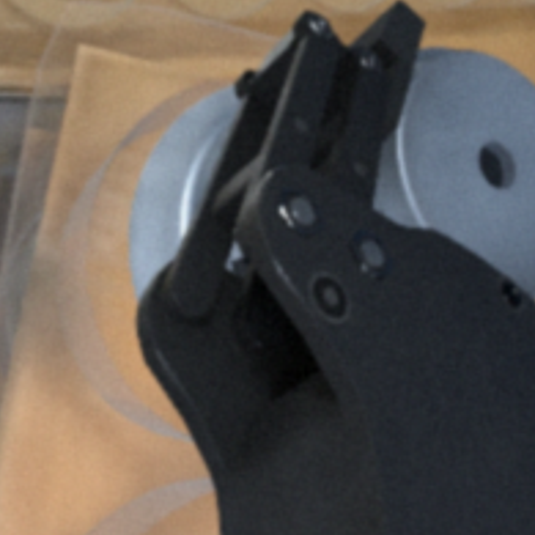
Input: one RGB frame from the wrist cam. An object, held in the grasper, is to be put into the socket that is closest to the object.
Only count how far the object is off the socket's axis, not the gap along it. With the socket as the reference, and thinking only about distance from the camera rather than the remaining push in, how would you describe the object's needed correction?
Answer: Closer to the camera
